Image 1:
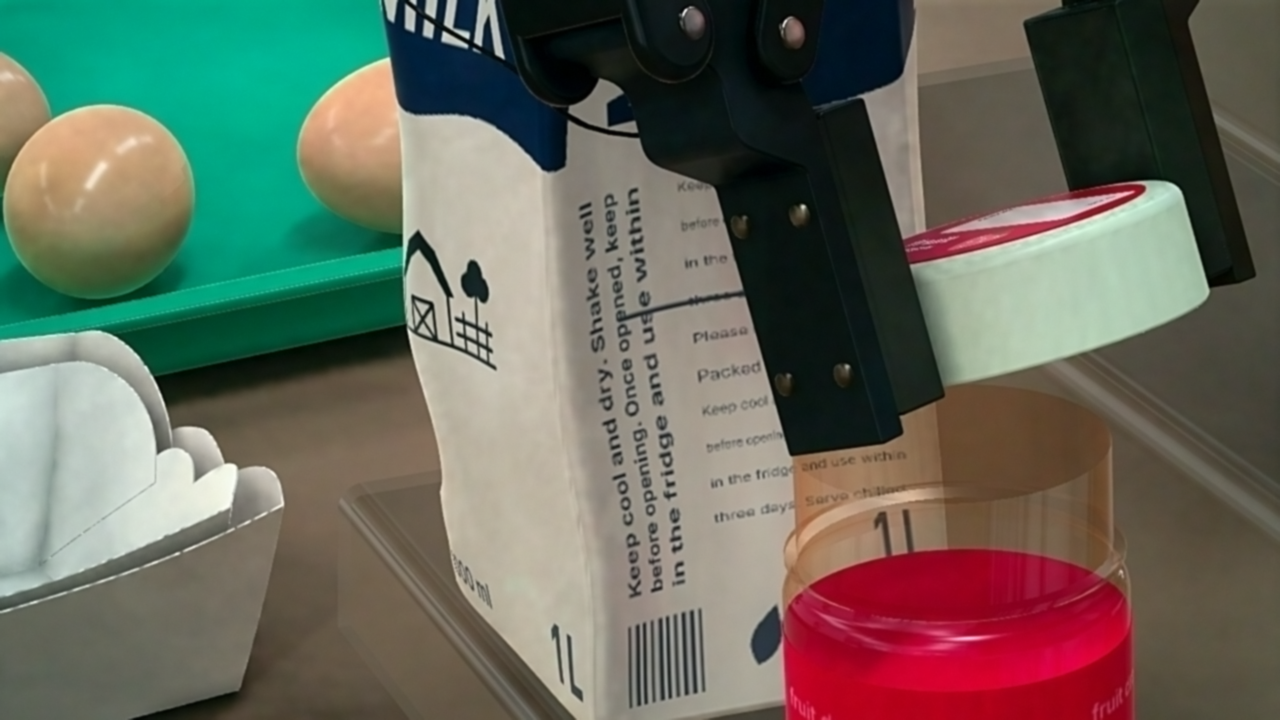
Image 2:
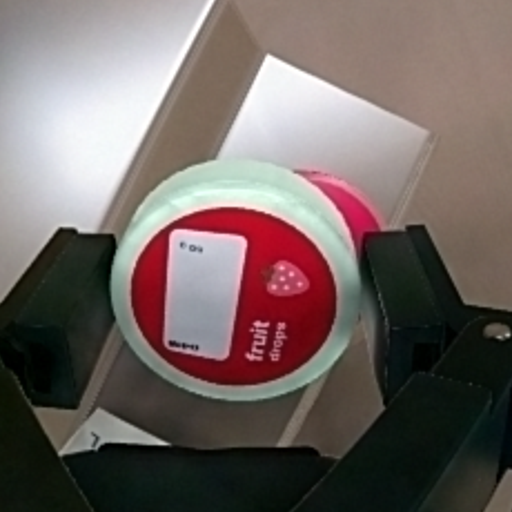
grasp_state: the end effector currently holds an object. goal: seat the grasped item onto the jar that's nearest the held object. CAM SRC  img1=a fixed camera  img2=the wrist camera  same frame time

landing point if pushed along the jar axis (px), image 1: (1032, 409)
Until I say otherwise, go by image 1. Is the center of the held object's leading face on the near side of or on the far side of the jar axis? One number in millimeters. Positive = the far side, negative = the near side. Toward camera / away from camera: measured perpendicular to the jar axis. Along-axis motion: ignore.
11.2
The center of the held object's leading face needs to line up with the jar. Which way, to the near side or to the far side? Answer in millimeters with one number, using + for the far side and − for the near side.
-11.2
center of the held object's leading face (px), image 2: (238, 268)
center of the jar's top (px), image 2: (305, 270)
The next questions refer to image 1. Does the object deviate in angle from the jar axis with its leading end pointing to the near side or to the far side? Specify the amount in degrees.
13.4° to the near side
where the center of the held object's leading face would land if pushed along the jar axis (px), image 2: (240, 263)
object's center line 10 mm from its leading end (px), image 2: (236, 287)
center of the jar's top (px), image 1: (951, 440)
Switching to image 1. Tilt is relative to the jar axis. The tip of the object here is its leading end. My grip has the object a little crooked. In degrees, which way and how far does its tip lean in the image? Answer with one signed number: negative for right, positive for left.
-12.6°
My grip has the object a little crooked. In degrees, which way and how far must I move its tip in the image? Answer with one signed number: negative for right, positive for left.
12.6°
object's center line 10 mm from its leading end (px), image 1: (1012, 277)
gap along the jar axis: 10.9 mm
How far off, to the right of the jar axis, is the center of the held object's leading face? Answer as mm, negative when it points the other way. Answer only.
12.2
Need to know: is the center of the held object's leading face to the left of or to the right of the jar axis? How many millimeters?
12.2 mm right
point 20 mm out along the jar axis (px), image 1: (945, 314)
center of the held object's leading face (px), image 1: (1030, 341)
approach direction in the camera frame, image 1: [0.06, 0.93, 0.36]
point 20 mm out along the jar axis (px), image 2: (311, 281)
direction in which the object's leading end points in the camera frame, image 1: [0.26, 0.96, 0.12]
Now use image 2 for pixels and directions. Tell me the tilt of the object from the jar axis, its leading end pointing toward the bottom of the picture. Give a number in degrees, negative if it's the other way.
-18.2
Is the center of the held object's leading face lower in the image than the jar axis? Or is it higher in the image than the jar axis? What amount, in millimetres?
1.8 mm higher
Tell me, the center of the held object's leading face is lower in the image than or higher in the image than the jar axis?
higher
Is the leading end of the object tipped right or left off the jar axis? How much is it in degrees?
1.5° right
